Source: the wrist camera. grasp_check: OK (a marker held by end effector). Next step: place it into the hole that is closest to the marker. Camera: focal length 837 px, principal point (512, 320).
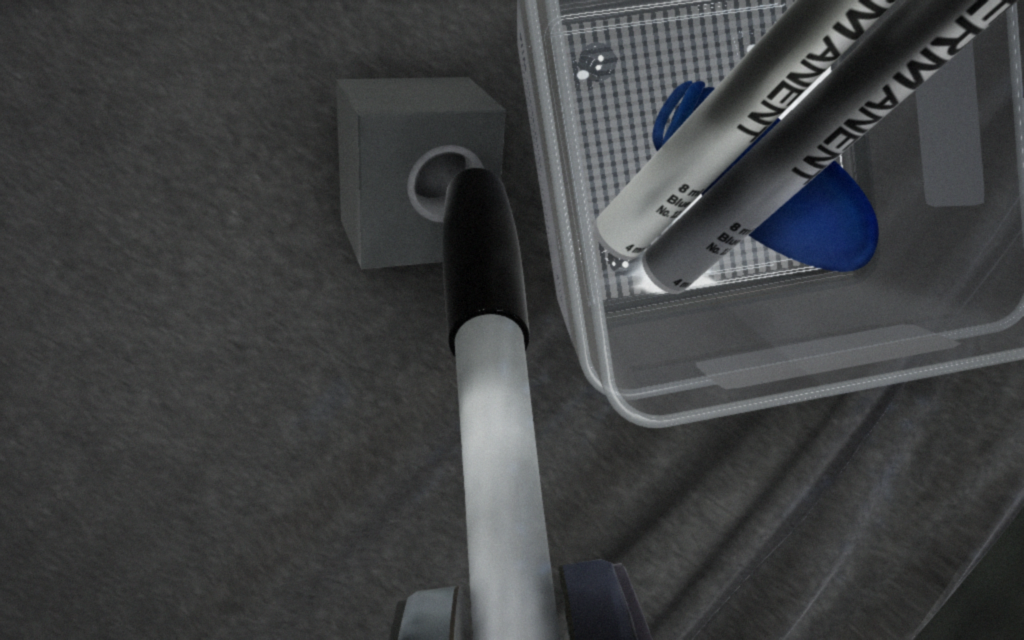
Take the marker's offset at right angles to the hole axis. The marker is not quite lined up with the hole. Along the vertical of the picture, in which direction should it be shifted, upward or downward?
Downward
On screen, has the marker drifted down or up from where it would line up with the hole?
Up
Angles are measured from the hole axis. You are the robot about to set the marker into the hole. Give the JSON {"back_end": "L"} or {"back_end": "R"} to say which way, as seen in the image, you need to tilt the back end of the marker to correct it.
{"back_end": "R"}
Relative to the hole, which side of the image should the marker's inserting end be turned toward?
Left
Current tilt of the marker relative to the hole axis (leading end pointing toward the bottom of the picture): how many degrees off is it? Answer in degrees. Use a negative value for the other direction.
-7.3
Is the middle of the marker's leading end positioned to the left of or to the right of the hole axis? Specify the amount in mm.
right, 3.1 mm
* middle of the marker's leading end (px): (475, 191)
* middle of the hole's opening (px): (447, 184)
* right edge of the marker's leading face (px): (504, 191)
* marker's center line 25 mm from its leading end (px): (481, 254)
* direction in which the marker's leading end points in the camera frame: [-0.08, -0.62, 0.78]
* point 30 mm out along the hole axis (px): (486, 236)
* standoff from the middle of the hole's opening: 12.7 mm
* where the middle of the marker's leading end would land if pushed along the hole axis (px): (459, 171)
